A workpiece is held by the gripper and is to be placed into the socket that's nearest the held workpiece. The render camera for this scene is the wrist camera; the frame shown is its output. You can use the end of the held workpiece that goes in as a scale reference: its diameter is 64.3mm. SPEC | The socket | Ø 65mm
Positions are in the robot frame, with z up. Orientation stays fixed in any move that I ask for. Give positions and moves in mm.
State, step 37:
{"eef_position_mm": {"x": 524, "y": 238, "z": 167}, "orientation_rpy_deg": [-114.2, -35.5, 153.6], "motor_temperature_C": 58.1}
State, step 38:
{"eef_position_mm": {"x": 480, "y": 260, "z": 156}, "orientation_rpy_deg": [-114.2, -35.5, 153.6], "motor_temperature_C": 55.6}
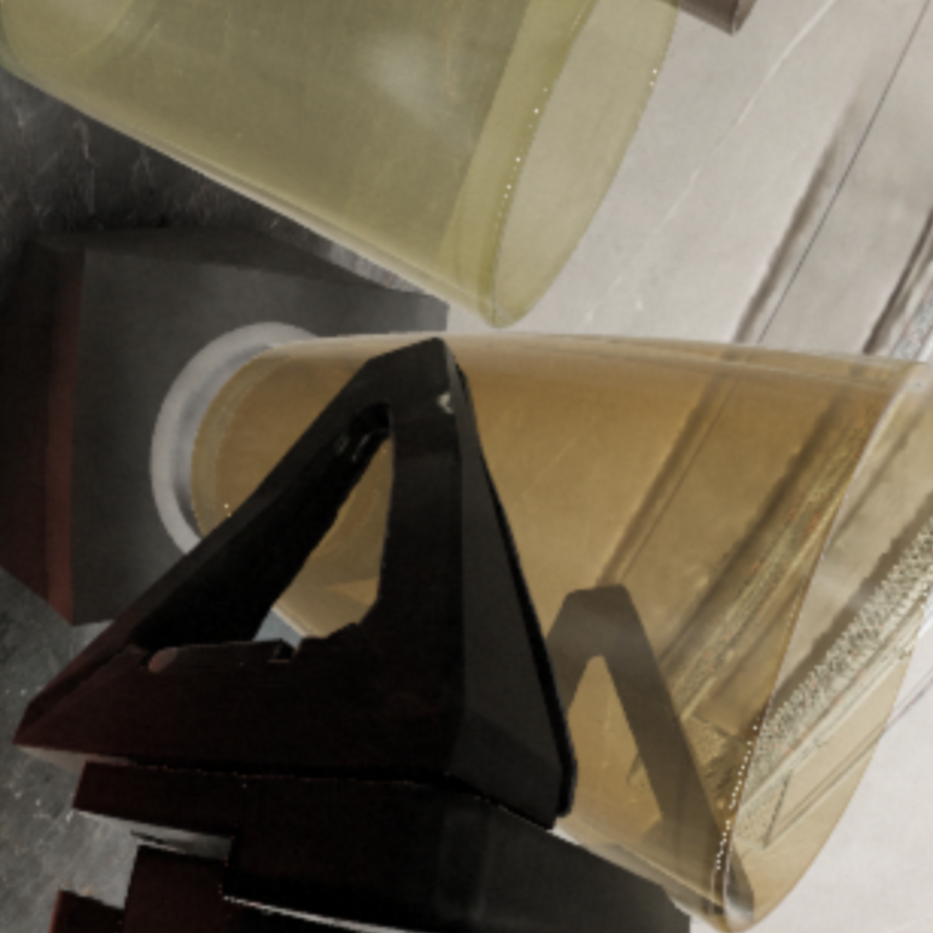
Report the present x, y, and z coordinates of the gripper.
{"x": 480, "y": 260, "z": 156}
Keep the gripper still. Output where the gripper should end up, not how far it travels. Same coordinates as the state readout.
{"x": 480, "y": 260, "z": 156}
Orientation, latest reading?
[-114.2, -35.5, 153.6]
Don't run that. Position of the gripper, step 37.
{"x": 524, "y": 238, "z": 167}
